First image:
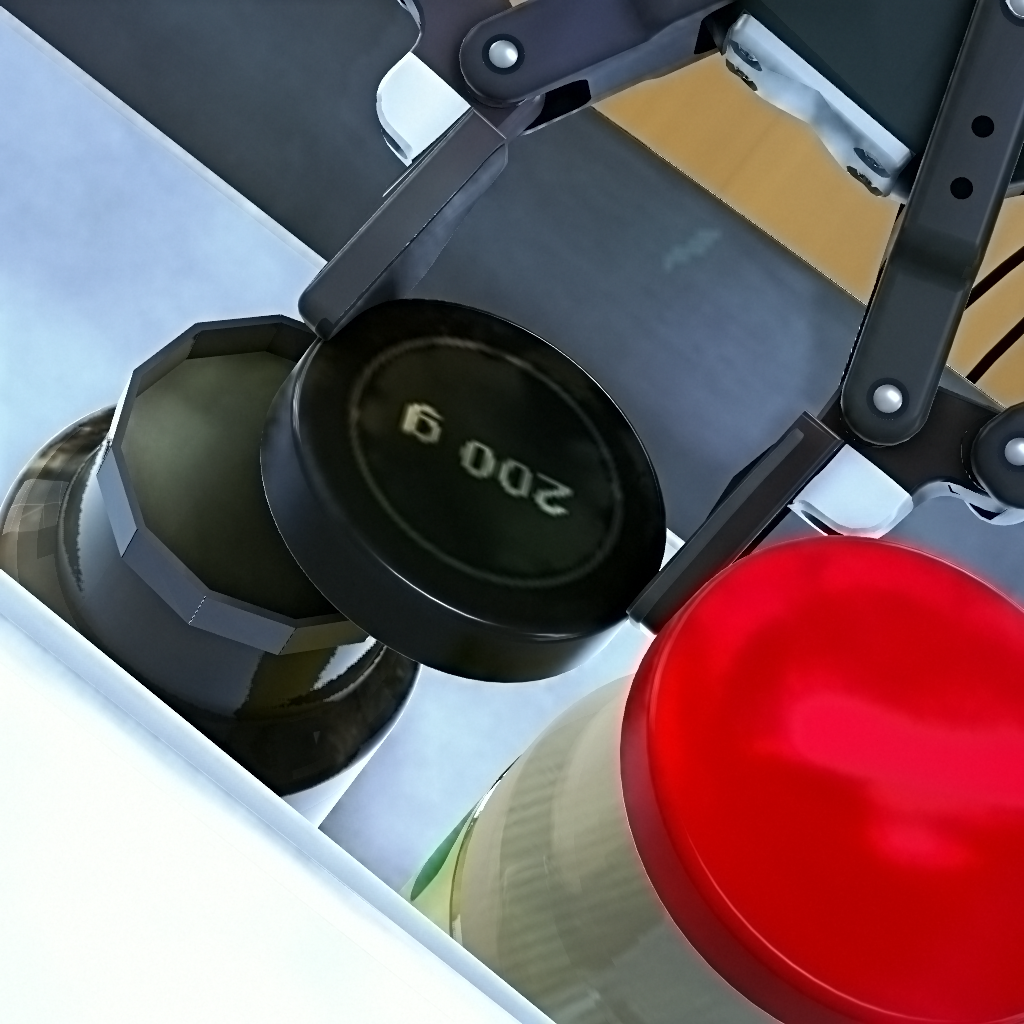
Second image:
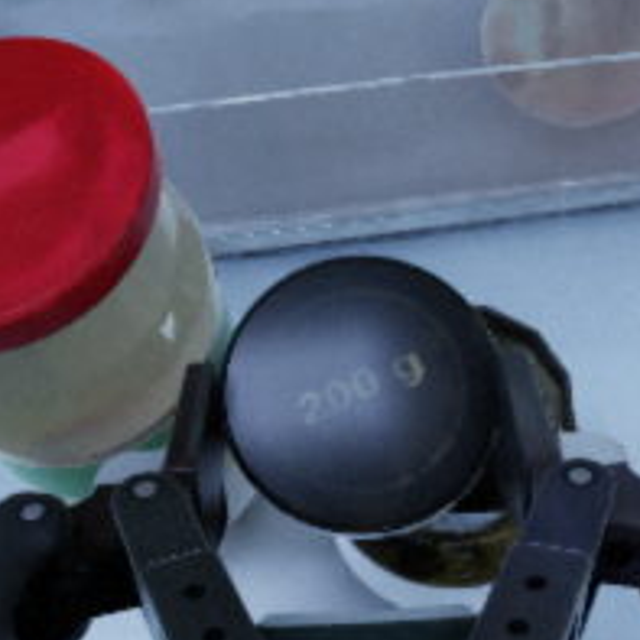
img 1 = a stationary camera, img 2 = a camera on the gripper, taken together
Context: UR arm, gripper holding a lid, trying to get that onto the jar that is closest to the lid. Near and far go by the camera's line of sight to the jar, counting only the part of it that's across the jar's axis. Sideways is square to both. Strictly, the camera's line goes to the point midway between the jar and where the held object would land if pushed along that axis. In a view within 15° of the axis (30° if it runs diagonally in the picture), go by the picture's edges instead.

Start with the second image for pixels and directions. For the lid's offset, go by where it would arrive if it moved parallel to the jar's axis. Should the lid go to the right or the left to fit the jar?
It should go to the right.
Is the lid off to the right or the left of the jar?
It's off to the left.
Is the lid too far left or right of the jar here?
left
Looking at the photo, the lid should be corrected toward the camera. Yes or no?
No
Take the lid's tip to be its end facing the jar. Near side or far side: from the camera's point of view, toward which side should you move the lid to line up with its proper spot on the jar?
Far side
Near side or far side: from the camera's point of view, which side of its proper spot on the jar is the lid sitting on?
Near side
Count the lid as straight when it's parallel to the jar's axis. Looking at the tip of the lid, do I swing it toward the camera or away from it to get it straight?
Toward
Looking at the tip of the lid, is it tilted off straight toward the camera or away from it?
Away
